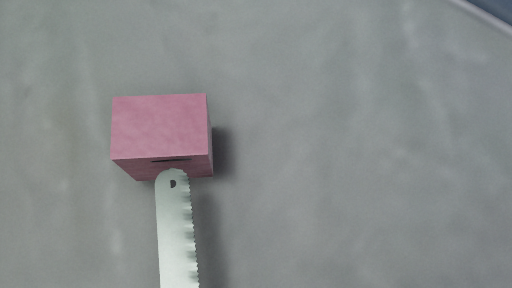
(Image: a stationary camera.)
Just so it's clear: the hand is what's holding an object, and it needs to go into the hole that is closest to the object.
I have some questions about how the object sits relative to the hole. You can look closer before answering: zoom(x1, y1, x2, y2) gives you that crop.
zoom(130, 150, 260, 280)
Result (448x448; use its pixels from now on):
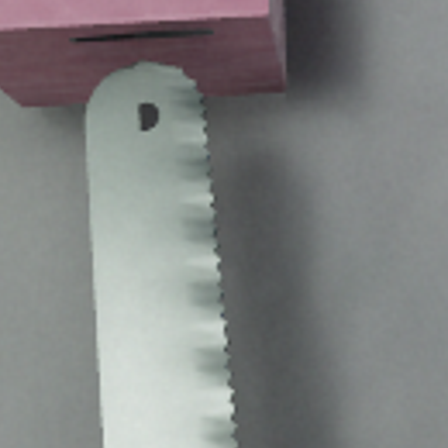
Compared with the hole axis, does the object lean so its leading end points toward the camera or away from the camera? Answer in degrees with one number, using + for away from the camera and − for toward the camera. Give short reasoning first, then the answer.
If it were straight, the object would be seen about 76° from end-on
It's seen about 68° from end-on
Its tail end leans 76 - 68 = 8° toward the camera, so its leading end points away from the camera
Final answer: 8
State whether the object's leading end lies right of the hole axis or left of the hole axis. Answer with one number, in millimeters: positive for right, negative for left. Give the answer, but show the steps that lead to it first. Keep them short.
Leading end at (141,61), hole at (141,35)
Gap along the axis ≈ 2.7 mm
Pushed straight in, it lands at (141,35)
Its miss has a component of 0.4 px right
Scale that way ≈ 10.21 px/mm
Offset = 0.4 / 10.21 = 0.0 mm
Final answer: 0.0
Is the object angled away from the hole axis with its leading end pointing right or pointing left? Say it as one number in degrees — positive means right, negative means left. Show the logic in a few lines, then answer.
Leading end at (141,61)
20 mm back along its center line: (157,259)
If it were straight, that would be at (142,265)
The difference has a component of 14.3 px right
At about 10.87 px/mm, that's 14.3 / 10.87 = 1.3 mm
Its tail end leans asin(1.3 / 20) = 4° that way, so its leading end points left
Final answer: -4
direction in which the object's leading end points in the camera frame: [-0.16, -0.90, 0.41]
